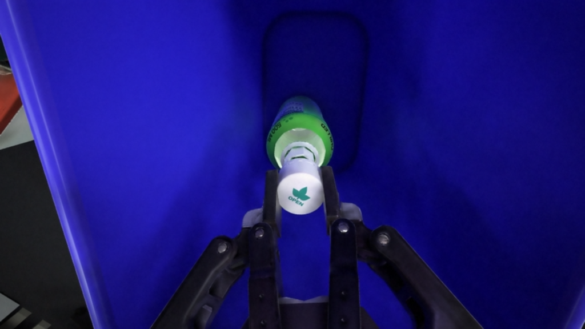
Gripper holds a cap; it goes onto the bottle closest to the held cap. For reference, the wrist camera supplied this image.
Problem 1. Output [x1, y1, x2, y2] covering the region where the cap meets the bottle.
[250, 120, 350, 220]
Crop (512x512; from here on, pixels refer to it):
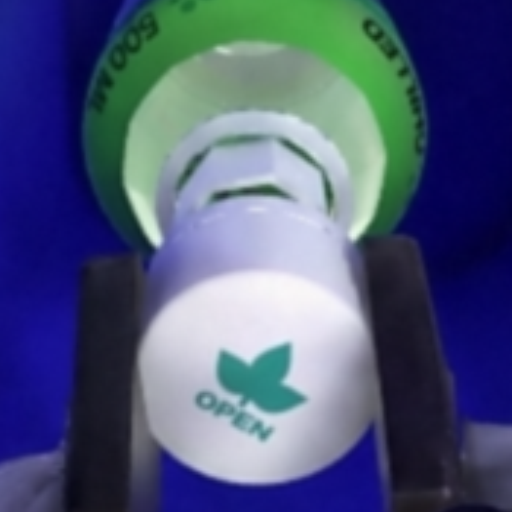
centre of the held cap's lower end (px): (256, 297)
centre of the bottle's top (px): (254, 251)
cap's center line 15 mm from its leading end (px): (257, 358)
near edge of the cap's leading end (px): (256, 194)
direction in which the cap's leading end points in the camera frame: [0.03, -0.43, 0.90]
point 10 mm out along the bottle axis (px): (254, 279)
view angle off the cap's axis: 28.9 deg
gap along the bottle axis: 20.2 mm
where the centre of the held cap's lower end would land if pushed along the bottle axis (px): (256, 239)

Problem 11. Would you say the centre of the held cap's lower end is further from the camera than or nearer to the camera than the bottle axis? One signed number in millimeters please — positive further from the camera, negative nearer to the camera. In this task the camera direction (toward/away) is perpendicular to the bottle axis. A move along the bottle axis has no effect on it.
-1.9

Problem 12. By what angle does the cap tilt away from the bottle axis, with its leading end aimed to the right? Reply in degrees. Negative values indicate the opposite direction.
0.2

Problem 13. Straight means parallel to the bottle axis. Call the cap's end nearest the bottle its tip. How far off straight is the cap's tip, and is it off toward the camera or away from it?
3.8°, toward the camera

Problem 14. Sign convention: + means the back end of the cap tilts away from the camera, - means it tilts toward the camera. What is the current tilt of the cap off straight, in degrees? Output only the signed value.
+3.8
